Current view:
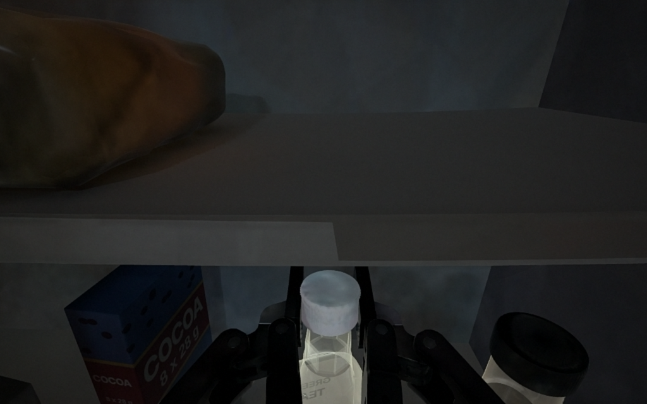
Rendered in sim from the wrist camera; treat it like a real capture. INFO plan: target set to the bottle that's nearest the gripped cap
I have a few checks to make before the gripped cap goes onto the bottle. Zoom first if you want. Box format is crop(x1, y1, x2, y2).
crop(260, 260, 390, 390)
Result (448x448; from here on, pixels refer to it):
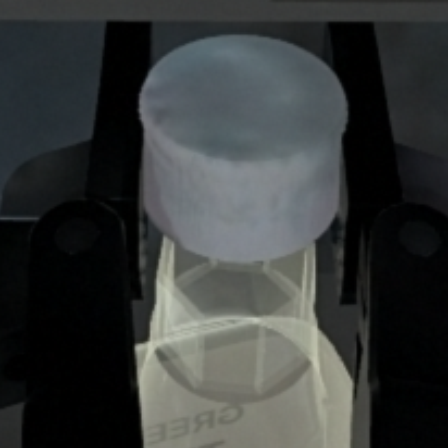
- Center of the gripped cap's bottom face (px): (239, 184)
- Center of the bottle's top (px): (237, 259)
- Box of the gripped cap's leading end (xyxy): [138, 118, 341, 262]
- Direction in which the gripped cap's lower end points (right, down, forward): [-0.02, 0.93, 0.36]
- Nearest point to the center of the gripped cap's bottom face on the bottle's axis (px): (240, 205)
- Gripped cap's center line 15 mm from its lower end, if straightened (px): (244, 103)
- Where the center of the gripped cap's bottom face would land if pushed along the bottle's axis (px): (236, 237)
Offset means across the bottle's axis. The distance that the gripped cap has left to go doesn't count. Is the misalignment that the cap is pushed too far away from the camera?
Yes
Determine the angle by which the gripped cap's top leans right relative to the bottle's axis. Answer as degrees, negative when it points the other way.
-0.7
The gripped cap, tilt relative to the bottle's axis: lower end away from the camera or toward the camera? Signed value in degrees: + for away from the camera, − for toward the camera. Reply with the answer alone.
-1.2
